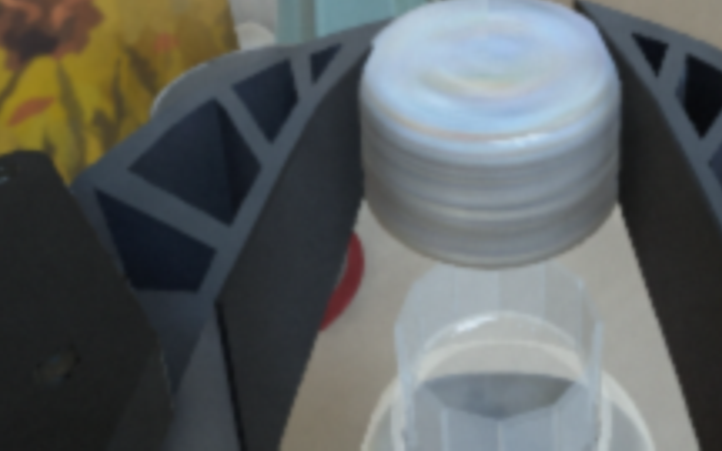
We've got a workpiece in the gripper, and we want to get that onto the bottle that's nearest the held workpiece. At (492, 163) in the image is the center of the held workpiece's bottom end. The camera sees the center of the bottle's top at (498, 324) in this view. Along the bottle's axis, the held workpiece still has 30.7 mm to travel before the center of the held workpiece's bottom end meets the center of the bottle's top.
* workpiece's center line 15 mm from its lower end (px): (490, 85)
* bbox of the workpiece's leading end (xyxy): [361, 85, 623, 272]
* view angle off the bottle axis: 41°
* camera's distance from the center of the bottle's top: 13.8 cm
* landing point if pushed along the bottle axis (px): (497, 310)

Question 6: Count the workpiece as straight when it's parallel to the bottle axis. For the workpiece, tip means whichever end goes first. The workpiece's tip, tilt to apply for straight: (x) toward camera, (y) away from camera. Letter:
x

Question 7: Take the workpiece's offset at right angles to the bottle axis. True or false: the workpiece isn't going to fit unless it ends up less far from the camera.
True

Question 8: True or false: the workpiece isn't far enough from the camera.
False
